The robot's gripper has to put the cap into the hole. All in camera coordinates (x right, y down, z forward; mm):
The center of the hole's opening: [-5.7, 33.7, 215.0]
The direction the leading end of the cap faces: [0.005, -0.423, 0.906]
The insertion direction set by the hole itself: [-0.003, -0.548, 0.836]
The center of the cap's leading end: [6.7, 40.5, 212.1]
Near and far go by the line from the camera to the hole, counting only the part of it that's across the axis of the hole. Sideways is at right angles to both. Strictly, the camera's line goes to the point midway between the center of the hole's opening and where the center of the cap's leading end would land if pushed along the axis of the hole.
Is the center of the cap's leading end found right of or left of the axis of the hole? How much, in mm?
right, 12.3 mm
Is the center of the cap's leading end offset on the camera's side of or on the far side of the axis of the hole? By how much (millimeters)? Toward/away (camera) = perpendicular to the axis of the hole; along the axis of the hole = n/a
far side, 4.2 mm
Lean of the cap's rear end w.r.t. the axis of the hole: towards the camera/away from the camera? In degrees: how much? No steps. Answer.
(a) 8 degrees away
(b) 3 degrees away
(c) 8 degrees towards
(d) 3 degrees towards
c
